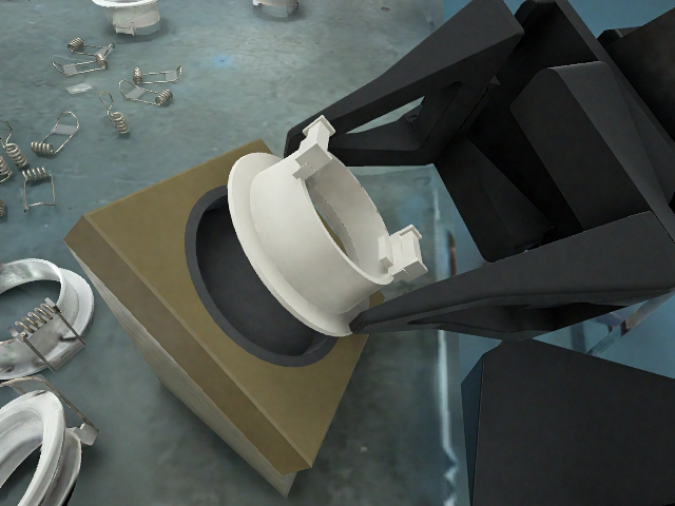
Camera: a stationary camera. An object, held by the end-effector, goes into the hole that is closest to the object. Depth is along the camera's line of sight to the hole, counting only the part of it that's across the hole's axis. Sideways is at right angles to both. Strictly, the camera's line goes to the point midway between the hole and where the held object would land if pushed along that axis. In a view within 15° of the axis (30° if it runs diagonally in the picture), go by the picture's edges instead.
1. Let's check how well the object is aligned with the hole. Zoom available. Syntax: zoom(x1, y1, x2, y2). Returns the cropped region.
zoom(80, 116, 470, 506)
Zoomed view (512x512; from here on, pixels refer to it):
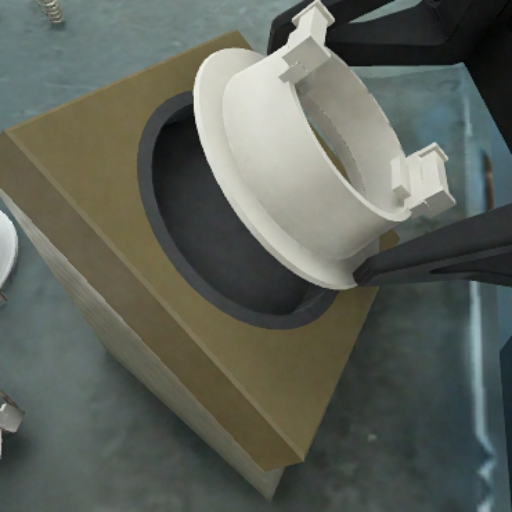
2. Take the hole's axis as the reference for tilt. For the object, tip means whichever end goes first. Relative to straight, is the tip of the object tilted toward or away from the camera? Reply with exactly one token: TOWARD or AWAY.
TOWARD
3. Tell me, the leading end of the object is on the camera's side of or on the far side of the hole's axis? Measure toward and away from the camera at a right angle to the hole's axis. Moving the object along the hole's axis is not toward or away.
camera's side
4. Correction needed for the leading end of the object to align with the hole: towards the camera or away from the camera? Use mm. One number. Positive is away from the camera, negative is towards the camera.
8.4
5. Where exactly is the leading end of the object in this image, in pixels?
(295,165)
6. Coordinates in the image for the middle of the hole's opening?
(257,201)
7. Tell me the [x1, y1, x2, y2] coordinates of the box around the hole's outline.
[152, 100, 337, 315]
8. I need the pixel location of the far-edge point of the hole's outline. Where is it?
(310,164)
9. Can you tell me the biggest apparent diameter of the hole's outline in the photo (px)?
237
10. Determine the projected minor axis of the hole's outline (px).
156
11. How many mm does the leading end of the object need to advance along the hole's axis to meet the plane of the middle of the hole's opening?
22.6 mm
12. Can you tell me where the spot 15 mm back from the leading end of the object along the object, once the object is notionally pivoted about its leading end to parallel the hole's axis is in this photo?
(341,134)
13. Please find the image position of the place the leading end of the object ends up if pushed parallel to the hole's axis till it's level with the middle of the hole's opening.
(235,206)
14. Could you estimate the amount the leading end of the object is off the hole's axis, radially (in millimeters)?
8.7
